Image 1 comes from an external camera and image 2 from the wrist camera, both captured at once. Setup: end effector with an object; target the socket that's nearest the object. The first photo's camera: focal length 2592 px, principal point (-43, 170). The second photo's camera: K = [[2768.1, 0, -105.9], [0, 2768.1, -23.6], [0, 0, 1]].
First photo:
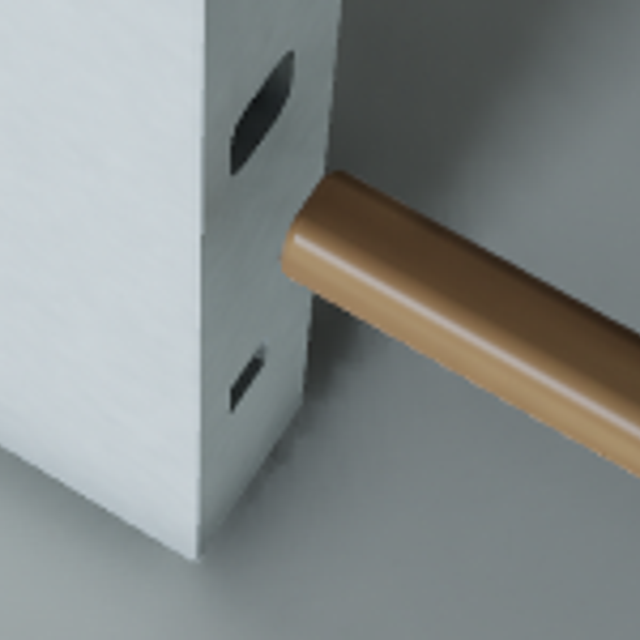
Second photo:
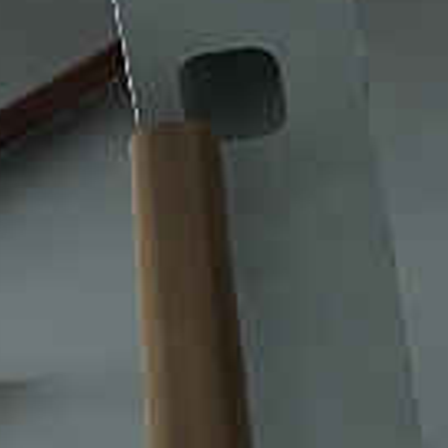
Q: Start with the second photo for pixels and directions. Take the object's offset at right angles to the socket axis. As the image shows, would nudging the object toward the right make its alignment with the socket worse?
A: No

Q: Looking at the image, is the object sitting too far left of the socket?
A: Yes

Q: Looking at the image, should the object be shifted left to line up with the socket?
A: No

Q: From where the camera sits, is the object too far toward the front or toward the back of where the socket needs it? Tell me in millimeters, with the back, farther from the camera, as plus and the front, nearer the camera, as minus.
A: +1.6 mm

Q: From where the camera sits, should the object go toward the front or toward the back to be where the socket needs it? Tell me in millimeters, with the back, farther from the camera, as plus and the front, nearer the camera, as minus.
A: -1.6 mm

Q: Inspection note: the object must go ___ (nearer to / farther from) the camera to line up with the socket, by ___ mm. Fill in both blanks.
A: Nearer to, 1.6 mm

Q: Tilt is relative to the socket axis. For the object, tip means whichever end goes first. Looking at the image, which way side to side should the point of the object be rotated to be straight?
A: Right

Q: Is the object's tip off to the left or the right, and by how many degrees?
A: The left, 2°

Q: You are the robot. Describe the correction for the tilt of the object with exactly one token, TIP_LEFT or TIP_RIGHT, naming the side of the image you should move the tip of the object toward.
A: TIP_RIGHT

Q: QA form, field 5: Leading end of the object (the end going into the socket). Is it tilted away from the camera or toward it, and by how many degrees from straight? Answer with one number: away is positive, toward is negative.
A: -4°
